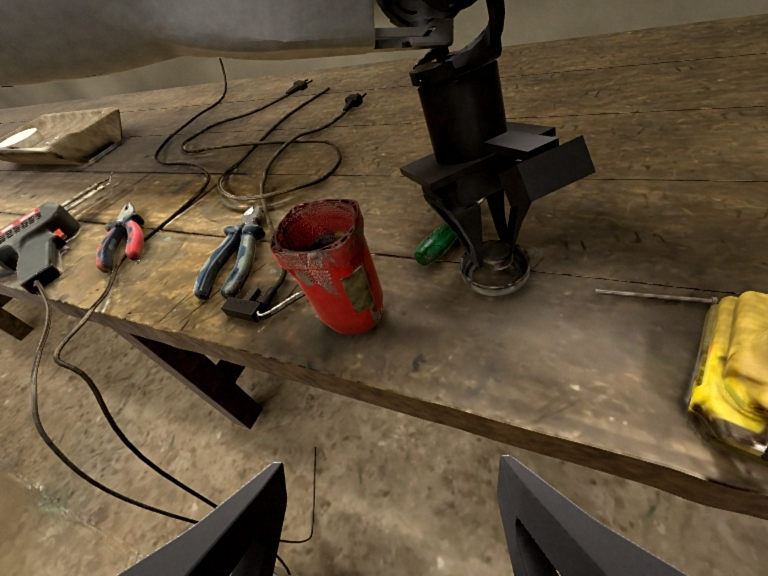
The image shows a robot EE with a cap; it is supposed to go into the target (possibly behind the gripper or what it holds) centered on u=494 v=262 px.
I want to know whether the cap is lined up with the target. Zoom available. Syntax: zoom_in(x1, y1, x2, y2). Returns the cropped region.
zoom_in(450, 200, 560, 310)
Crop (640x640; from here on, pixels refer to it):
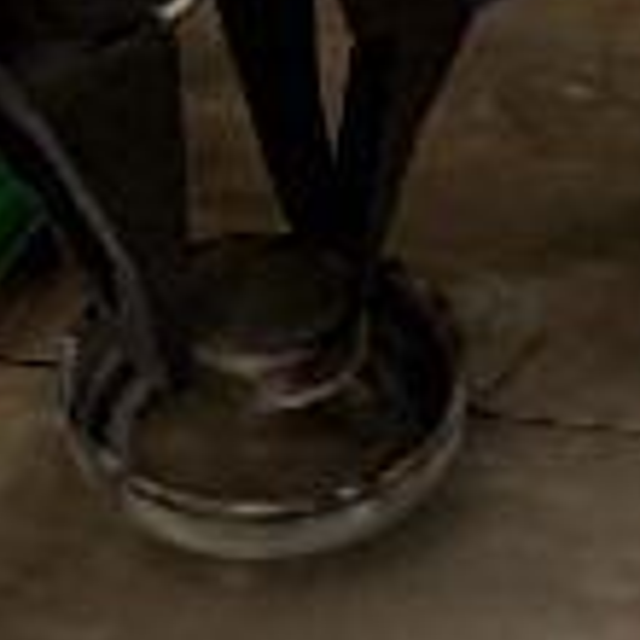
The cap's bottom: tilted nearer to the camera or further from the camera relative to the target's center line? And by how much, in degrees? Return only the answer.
4° nearer
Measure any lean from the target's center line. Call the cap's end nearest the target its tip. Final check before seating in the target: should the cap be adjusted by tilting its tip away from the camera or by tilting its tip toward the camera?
It should be adjusted by tilting its tip 4° away from the camera.
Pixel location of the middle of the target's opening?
[259, 363]
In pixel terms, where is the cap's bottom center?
[262, 346]
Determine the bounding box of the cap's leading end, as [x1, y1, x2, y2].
[160, 282, 367, 413]
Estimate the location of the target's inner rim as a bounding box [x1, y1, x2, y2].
[71, 238, 458, 502]
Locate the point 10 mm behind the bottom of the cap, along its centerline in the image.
[257, 297]
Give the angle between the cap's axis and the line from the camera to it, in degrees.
50
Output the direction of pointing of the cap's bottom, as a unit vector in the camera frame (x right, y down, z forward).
[0.27, 0.71, 0.65]
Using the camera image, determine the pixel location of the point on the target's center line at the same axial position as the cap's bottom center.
[259, 351]
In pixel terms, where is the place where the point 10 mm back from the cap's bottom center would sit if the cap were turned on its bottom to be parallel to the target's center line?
[261, 300]
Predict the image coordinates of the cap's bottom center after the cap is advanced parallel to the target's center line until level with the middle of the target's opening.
[262, 358]
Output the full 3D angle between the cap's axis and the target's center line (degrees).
5
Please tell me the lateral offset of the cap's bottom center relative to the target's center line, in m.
0.0012
